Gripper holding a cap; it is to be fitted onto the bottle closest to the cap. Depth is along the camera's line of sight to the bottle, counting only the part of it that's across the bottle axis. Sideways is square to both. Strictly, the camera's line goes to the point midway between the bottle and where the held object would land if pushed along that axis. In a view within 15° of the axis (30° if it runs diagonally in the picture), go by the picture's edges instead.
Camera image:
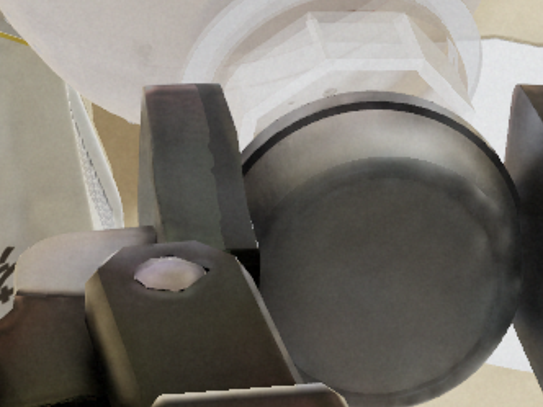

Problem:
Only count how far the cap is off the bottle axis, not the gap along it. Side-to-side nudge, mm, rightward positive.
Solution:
1.9 mm
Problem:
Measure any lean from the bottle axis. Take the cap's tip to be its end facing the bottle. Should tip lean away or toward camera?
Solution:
toward
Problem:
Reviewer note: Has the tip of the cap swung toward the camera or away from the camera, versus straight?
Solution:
The tip has swung 24° away from the camera.
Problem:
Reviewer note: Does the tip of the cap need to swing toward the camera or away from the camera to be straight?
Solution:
The tip needs to swing 24° toward the camera.
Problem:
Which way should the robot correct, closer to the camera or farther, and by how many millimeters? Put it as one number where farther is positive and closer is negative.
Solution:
-4.2 mm
